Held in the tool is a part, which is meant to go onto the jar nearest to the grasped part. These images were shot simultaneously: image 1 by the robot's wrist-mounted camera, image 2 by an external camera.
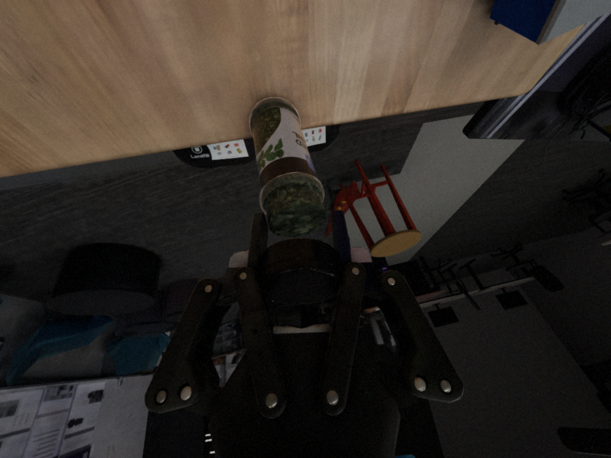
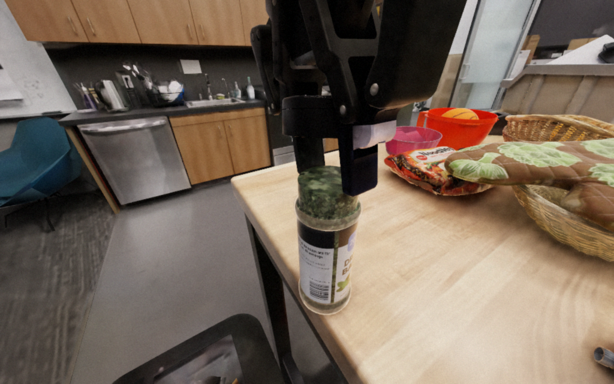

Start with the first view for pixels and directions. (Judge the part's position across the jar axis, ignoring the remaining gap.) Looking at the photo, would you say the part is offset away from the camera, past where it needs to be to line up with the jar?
Yes
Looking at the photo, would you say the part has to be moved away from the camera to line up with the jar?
No
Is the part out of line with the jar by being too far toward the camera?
No
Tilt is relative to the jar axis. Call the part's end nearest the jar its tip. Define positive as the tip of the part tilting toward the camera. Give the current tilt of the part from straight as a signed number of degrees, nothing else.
-10
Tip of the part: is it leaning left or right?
Right.
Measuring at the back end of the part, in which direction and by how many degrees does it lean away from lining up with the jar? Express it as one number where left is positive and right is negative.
+9°
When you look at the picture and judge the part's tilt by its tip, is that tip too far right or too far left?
The tip is too far right.
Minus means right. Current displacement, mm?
4.3 mm
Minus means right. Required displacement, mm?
-4.3 mm
